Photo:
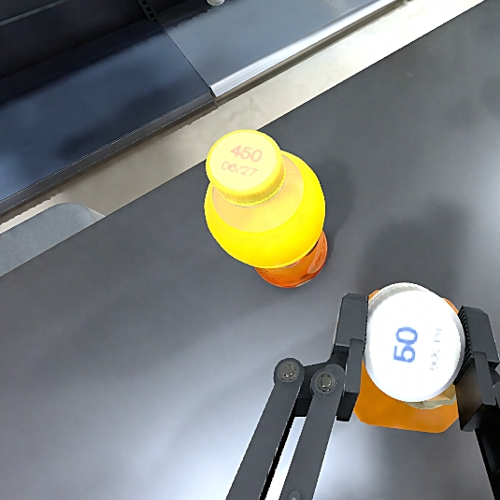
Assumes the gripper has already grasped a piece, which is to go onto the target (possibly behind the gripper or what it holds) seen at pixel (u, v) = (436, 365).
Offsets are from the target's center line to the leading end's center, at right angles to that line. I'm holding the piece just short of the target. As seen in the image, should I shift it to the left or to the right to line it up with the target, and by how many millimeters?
To the right, 13.4 mm
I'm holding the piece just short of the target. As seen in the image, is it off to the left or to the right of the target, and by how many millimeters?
To the left, 13.4 mm
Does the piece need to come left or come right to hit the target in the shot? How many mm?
Right, 13.4 mm
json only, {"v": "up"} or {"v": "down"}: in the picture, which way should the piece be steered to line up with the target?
{"v": "down"}
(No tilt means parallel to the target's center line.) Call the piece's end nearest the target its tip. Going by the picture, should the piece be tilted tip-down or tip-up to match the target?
tip-down
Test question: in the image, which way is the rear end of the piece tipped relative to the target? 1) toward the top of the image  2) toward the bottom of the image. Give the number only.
2
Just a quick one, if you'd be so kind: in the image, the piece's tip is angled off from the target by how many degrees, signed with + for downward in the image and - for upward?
-13°
